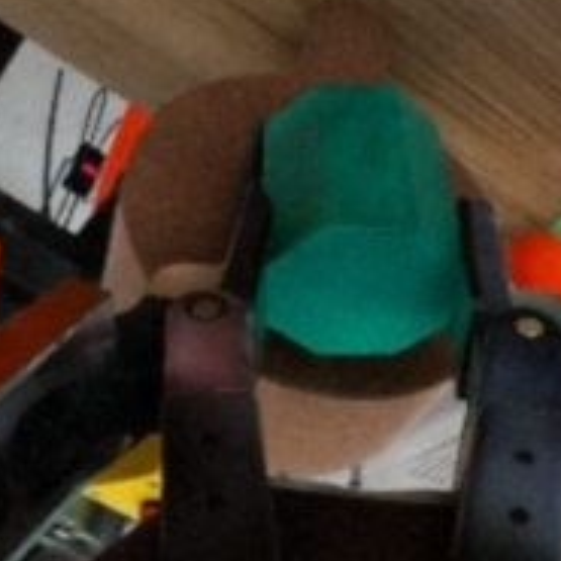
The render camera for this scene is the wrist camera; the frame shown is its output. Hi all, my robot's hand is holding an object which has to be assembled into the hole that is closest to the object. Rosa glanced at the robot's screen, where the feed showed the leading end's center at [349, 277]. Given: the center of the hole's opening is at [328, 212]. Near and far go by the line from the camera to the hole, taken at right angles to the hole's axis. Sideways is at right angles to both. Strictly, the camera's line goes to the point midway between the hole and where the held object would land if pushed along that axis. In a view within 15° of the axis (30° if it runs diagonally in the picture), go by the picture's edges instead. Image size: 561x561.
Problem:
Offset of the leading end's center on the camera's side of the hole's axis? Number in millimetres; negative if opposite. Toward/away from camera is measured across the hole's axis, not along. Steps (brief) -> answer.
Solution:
Leading end at [349, 277], hole at [328, 212]
Gap along the axis ≈ 4.1 mm
Pushed straight in, it lands at [343, 287]
Its miss has a component of 58.6 px closer to the camera
Scale that way ≈ 3.21 px/mm
Offset = 58.6 / 3.21 = 18.3 mm
So: 18.3

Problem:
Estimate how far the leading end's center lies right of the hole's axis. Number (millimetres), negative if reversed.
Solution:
11.4

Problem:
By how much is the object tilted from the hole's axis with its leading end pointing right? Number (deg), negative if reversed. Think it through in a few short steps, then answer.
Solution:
Leading end at [349, 277]
30 mm back along its center line: [362, 177]
If it were straight, that would be at [402, 189]
The difference has a component of 40.9 px left
At about 5.22 px/mm, that's 40.9 / 5.22 = 7.8 mm
Its tail end leans asin(7.8 / 30) = 15° that way, so its leading end points right
So: 15

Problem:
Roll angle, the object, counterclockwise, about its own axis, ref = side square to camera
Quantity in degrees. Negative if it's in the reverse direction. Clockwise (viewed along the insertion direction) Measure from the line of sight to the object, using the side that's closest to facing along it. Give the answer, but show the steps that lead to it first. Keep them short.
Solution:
Across its leading end, its midline runs from [307, 277] to [391, 277]
Square to the camera, that would run from [307, 272] to [391, 282]
So it's rolled about 9° counterclockwise
So: 9

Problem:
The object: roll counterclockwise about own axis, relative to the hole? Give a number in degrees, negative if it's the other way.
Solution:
7

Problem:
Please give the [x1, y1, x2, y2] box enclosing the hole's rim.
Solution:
[229, 125, 409, 309]

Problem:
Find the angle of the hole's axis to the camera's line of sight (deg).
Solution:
44

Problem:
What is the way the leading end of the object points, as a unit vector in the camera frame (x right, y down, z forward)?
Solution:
[-0.10, 0.79, 0.60]
